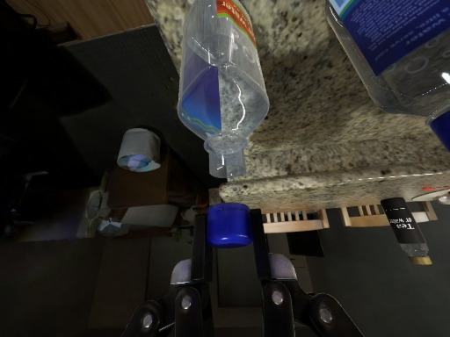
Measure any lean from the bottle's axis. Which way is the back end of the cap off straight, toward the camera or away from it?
Toward the camera, by 12°.
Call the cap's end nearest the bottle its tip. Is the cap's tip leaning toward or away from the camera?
It's leaning away from the camera.
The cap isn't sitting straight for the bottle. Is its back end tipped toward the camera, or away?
Toward
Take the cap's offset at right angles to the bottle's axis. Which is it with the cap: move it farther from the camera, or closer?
Move it closer to the camera, 14.1 mm.
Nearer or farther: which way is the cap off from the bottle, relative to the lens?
Farther
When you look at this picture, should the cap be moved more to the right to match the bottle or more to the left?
right
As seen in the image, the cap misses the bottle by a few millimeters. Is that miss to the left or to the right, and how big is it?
To the left, 1.6 mm
